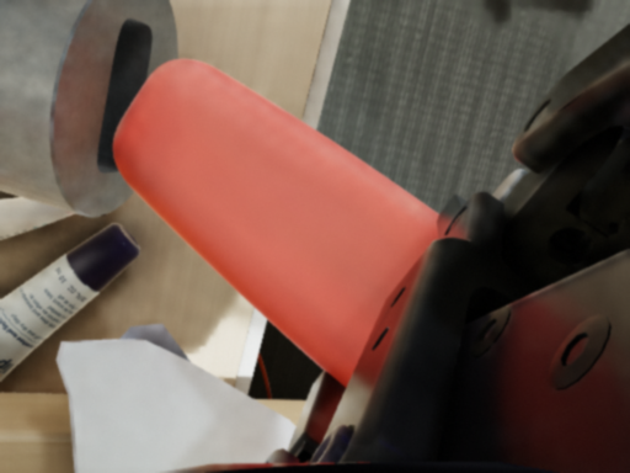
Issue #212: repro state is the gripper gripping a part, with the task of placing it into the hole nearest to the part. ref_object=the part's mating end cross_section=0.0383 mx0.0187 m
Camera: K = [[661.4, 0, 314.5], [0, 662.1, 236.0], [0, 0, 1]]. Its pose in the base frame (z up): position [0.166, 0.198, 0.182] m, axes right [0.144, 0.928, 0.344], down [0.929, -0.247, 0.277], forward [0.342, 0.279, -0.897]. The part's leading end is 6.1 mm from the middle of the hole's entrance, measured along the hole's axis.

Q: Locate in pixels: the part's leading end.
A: (142, 102)
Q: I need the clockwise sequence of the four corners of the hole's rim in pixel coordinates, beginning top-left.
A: (121, 15), (156, 27), (128, 170), (92, 175)
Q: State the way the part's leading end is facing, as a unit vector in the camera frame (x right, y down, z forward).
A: [-0.76, -0.60, 0.23]
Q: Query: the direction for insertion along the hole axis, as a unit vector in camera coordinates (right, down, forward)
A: [-0.95, -0.27, 0.14]
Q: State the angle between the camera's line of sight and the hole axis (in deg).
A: 64°
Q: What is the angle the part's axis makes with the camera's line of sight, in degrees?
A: 58°
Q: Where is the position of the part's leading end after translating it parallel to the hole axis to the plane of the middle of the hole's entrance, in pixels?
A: (120, 96)
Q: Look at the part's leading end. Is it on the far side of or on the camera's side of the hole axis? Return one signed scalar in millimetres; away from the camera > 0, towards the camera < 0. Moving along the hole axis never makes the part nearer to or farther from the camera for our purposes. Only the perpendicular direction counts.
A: -3.0
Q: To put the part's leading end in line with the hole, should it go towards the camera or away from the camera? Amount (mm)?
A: away, 3.0 mm
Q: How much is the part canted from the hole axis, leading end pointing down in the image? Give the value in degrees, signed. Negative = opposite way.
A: -20
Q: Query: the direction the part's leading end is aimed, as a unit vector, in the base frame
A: [-0.59, -0.50, -0.64]
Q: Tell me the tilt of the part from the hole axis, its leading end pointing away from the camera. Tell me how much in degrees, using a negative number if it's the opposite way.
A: 9
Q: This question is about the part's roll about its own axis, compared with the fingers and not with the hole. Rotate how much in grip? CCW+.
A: +5°
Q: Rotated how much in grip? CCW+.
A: -5°
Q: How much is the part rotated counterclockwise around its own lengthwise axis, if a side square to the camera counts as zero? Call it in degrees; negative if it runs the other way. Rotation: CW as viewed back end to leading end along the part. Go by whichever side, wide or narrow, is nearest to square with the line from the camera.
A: 9
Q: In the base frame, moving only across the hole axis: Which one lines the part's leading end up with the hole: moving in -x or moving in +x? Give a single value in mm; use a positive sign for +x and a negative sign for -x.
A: 1.1
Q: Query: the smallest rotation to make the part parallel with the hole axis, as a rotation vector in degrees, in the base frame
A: [-14, -5, 17]
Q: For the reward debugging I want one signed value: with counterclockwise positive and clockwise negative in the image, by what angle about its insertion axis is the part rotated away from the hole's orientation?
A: -7°
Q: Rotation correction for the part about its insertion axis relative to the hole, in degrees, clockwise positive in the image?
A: -7
